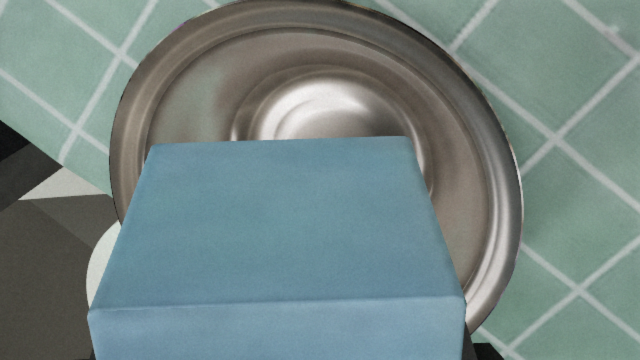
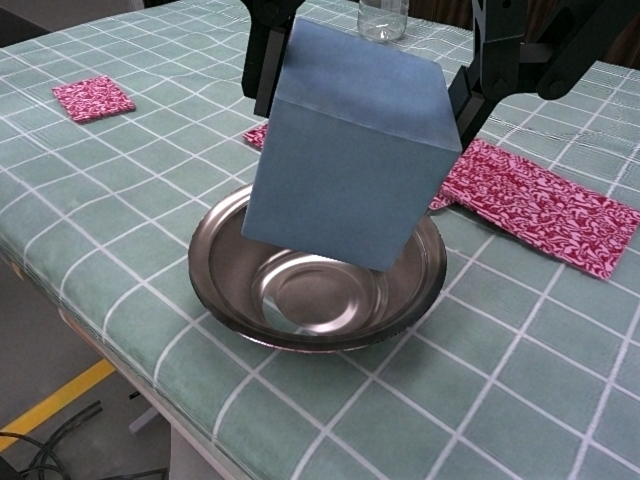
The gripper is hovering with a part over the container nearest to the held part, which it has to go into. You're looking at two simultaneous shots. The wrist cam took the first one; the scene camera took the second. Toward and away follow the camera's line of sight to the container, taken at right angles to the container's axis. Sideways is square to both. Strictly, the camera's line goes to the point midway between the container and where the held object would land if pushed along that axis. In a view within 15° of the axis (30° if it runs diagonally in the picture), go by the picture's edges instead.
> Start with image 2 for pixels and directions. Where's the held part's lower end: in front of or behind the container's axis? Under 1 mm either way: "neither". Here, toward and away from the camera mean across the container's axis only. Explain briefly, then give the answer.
Image 2: leading end at [321, 203], container at [317, 243]
Image 1: leading end at [285, 251], container at [303, 211]
Let g be the gap along the axis, d the offset away from image 2's camera, and s the offset to the right in image 2
s ≈ 1.8 mm
In image 2 it looks 19.6 mm out along the axis: 0.74 g + 0.68 d = 19.6
In image 1 it looks 12.3 mm out along the axis: 0.52 g - 0.74 d - 0.43 s = 12.3
Solving: g = 26.0 mm, d = 0.6 mm
So: neither
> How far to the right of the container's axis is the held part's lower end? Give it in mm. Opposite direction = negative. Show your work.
Leading end at [321, 203], container at [317, 243]
Gap along the axis ≈ 26.1 mm
Pushed straight in, it lands at [320, 242]
Its miss has a component of 3.5 px to the right
Scale that way ≈ 1.9 px/mm
Offset = 3.5 / 1.9 = 1.8 mm
So: 1.8
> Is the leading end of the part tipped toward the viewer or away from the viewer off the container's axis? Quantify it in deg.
Away, 4°
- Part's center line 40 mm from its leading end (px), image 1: [284, 346]
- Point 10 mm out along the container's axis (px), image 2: [317, 229]
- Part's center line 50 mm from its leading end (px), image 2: [354, 117]
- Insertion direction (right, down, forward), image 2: [-0.01, 0.74, 0.67]
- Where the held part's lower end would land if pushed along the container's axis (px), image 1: [308, 209]
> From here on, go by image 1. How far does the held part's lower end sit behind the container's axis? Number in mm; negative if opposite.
-1.5
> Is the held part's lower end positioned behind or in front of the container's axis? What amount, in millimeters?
In front, 1.5 mm
